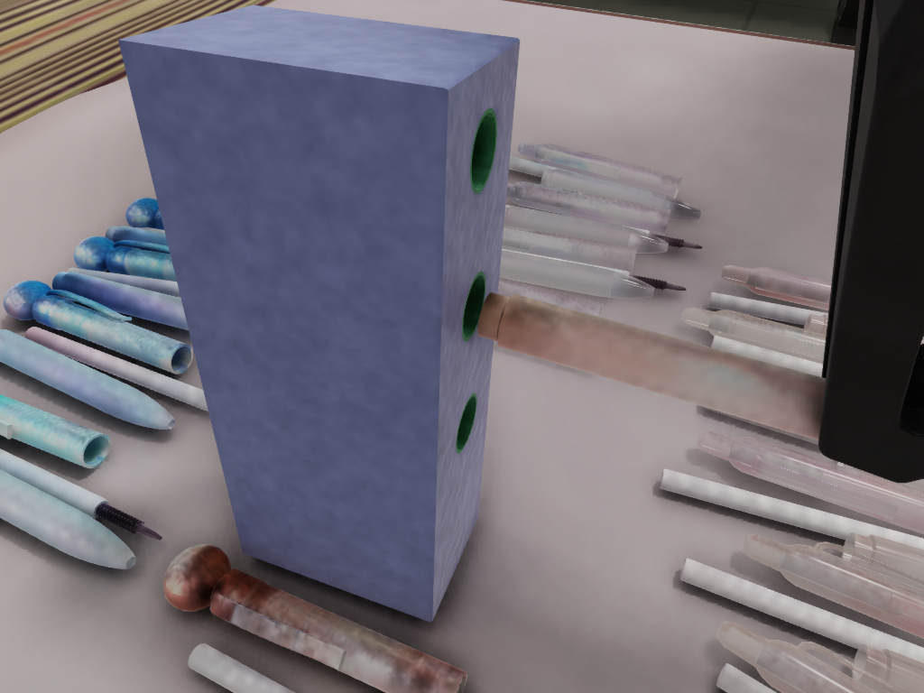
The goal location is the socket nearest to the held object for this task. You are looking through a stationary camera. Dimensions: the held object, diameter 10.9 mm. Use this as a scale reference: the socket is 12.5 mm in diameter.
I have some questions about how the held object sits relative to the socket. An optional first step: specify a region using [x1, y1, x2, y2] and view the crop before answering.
[390, 170, 710, 490]
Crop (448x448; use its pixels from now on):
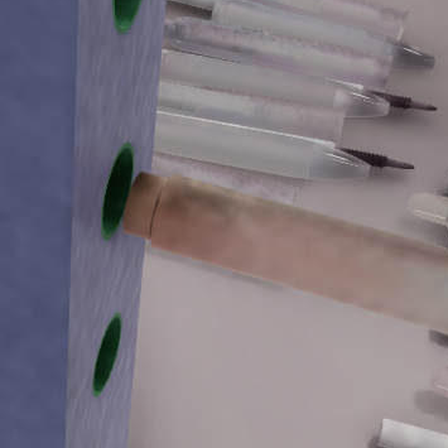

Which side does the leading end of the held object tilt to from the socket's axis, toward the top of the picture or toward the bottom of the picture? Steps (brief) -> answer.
Leading end at (134, 202)
30 mm back along its center line: (341, 261)
If it were straight, that would be at (343, 252)
The difference has a component of 9.3 px toward the bottom of the picture
At about 7.39 px/mm, that's 9.3 / 7.39 = 1.3 mm
Its rear end leans asin(1.3 / 30) = 2° that way, so its leading end points toward the top of the picture
Answer: up

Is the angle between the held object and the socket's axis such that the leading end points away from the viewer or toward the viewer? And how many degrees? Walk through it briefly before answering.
If it were straight, the held object would be seen about 77° from end-on
It's seen about 77° from end-on
Its rear end leans 77 - 77 = 0°
Answer: 0 deg

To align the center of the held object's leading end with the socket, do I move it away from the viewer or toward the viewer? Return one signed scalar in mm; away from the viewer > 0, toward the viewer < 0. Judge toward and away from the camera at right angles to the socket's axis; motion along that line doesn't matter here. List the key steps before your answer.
Leading end at (134, 202), socket at (118, 191)
Gap along the axis ≈ 1.8 mm
Pushed straight in, it lands at (122, 199)
Its miss has a component of 6.1 px away from the viewer
Scale that way ≈ 1.74 px/mm
Offset = 6.1 / 1.74 = 3.5 mm
Answer: -3.5

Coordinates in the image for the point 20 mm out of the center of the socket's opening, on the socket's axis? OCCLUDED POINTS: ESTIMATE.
(257, 224)

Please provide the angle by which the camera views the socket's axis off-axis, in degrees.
76 deg

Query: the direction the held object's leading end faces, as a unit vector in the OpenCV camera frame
[-0.93, -0.28, 0.25]
